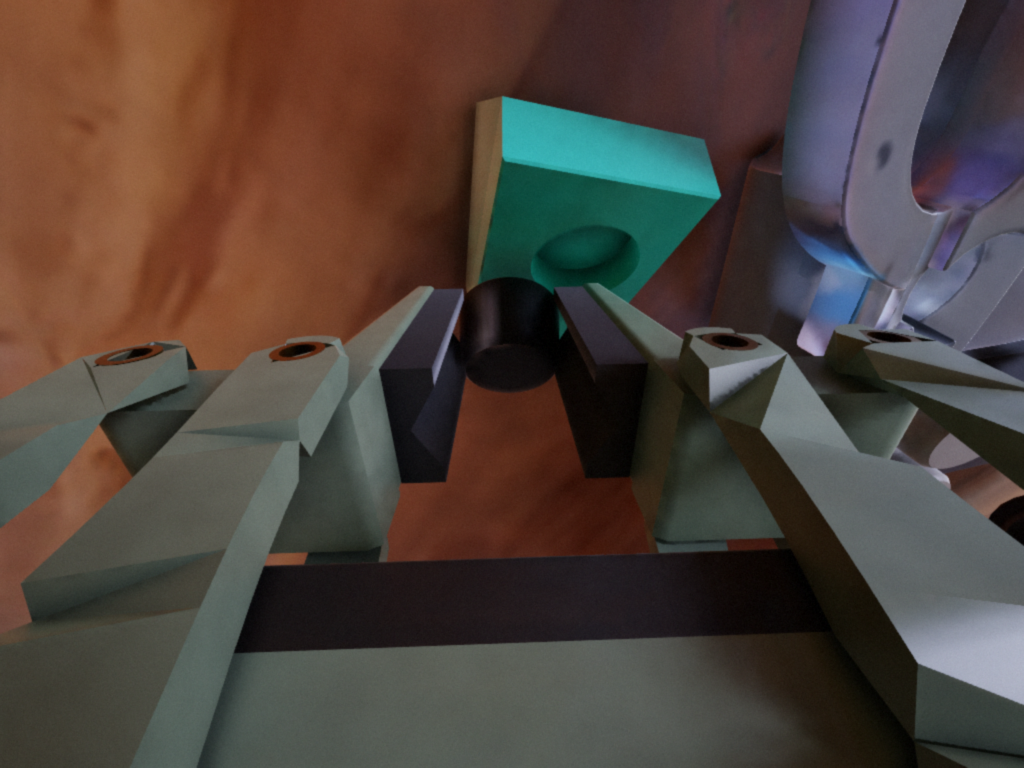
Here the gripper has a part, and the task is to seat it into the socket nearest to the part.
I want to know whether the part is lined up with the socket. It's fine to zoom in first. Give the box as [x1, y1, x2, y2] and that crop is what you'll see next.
[370, 50, 800, 480]
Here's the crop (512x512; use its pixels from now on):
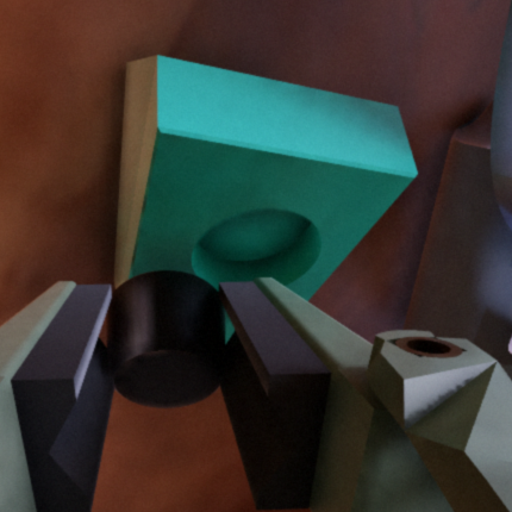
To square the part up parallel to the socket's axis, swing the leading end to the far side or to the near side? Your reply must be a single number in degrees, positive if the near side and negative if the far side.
9.5
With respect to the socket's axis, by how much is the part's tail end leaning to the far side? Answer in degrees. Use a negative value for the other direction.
-9.5
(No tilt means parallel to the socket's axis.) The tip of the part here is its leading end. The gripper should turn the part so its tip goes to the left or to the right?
So the tip goes to the right.
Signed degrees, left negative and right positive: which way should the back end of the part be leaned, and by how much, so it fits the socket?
-2.0°
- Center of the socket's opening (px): (255, 257)
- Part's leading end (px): (165, 314)
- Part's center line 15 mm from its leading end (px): (166, 365)
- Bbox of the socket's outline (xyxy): [191, 208, 321, 294]
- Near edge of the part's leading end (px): (156, 269)
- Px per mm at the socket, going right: 4.0
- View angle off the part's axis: 48.1°
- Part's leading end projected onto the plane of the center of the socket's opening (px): (164, 261)
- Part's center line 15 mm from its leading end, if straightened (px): (166, 371)
